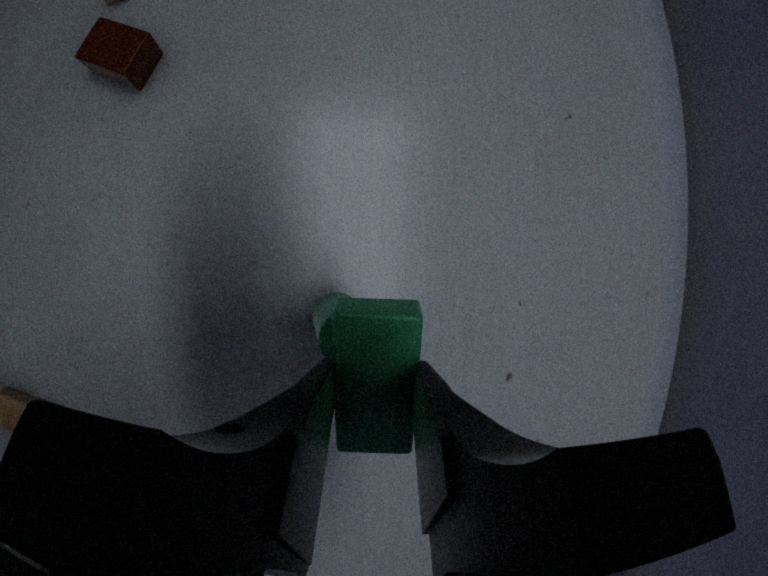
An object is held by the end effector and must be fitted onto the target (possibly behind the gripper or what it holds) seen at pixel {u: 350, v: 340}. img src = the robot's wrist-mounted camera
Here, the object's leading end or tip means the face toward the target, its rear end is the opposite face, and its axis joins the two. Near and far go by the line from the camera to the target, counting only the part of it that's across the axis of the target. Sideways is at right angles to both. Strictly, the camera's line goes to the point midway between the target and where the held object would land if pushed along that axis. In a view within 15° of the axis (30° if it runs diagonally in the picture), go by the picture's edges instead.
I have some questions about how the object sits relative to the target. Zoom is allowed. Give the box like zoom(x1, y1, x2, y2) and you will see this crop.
zoom(210, 260, 470, 520)
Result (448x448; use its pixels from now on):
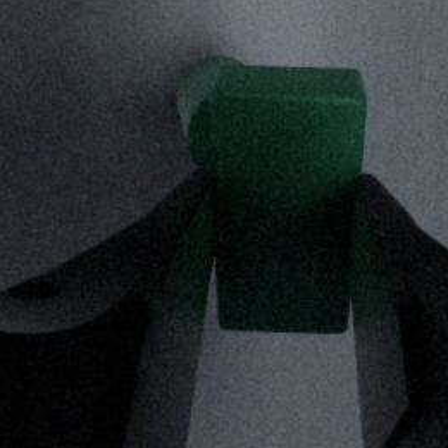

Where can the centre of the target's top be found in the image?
(242, 138)

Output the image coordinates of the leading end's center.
(286, 189)

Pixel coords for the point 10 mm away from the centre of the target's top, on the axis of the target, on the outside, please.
(247, 147)

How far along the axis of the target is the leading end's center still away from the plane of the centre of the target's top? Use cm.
3.92 cm

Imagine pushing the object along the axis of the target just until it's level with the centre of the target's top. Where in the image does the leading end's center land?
(257, 144)

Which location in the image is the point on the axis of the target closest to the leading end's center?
(267, 182)

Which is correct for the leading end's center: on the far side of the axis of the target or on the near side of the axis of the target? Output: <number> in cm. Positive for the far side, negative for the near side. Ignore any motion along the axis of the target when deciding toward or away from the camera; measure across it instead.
0.39

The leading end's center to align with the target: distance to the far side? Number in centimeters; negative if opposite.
-0.39

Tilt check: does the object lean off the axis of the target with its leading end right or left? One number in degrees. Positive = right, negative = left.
18

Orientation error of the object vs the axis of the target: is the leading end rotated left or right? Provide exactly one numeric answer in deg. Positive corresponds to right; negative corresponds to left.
18

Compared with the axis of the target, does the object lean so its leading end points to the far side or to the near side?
Near side

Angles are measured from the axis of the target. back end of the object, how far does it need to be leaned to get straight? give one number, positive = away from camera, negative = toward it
-4°
